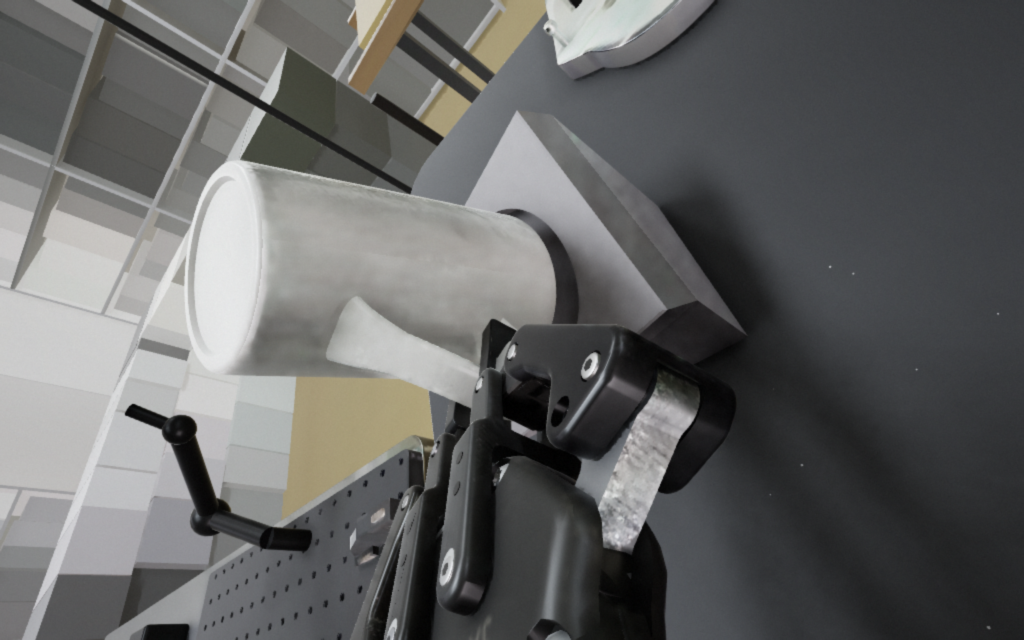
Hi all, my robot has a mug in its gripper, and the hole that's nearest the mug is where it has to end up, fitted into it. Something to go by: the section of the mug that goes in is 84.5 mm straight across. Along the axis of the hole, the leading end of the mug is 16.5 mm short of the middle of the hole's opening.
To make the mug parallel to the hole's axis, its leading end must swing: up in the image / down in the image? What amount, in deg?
Up, 12 degrees
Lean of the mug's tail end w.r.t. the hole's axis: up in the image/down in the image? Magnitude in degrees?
Up, 12 degrees
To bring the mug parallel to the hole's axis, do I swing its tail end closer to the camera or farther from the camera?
Farther
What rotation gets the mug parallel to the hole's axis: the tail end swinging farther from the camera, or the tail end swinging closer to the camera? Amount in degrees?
Farther, 8 degrees
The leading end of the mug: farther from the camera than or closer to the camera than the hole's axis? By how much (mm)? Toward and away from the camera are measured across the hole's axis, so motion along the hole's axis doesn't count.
Closer, 0.3 mm
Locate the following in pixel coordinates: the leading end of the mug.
(491, 297)
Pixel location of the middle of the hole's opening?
(514, 293)
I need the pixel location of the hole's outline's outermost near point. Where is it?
(576, 281)
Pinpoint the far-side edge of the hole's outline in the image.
(466, 302)
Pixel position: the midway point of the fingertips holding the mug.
(496, 357)
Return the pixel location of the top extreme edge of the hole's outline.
(498, 210)
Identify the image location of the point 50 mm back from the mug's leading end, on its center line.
(410, 288)
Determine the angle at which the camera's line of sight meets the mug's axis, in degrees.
45 degrees
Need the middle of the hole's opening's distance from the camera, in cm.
26.7 cm
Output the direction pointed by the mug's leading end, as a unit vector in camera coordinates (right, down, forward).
[0.67, 0.05, 0.74]
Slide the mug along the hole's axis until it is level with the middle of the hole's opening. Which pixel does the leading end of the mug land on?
(514, 293)
